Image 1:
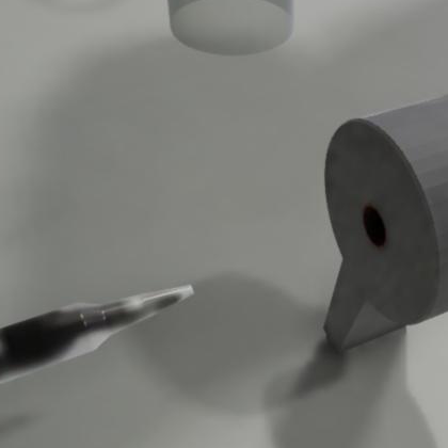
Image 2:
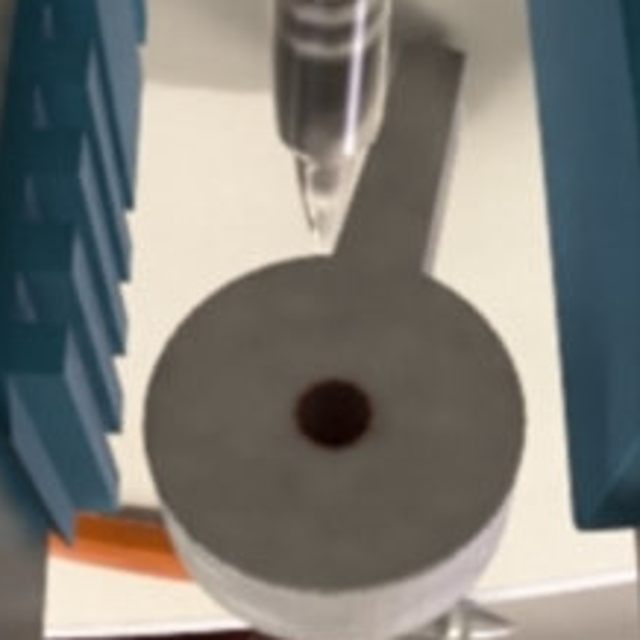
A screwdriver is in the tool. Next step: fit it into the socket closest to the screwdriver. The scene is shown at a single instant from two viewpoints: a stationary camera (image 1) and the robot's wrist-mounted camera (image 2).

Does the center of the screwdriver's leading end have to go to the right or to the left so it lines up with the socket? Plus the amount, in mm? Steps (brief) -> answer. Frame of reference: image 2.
Leading end at (323, 244), socket at (334, 413)
Gap along the axis ≈ 35.0 mm
Pushed straight in, it lands at (330, 414)
Its miss has a component of 3.8 px to the left
Scale that way ≈ 10.11 px/mm
Offset = 3.8 / 10.11 = 0.4 mm
Answer: right, 0.4 mm

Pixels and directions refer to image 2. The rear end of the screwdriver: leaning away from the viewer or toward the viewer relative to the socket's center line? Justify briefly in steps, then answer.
If it were straight, the screwdriver would be seen about 30° from end-on
It's seen about 32° from end-on
Its rear end leans 32 - 30 = 2° away from the viewer, so its leading end points toward the viewer
Answer: away

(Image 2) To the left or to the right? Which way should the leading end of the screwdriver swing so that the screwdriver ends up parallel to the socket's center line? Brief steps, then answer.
Leading end at (323, 244)
20 mm back along its center line: (327, 94)
If it were straight, that would be at (318, 104)
The difference has a component of 8.9 px to the right
At about 14.15 px/mm, that's 8.9 / 14.15 = 0.6 mm
Its rear end leans asin(0.6 / 20) = 2° that way, so its leading end points to the left
Answer: right
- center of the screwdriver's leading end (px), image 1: (191, 289)
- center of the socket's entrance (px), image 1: (374, 226)
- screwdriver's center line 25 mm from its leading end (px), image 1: (35, 343)
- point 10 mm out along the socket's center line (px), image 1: (325, 242)
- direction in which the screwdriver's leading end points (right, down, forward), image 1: [0.89, -0.34, 0.30]
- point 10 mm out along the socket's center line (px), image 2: (332, 372)
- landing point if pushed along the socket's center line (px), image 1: (375, 227)

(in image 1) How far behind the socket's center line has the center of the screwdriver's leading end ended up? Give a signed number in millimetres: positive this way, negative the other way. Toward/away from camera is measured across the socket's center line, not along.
-0.3

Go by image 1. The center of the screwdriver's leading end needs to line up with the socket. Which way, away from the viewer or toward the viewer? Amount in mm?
away, 0.3 mm
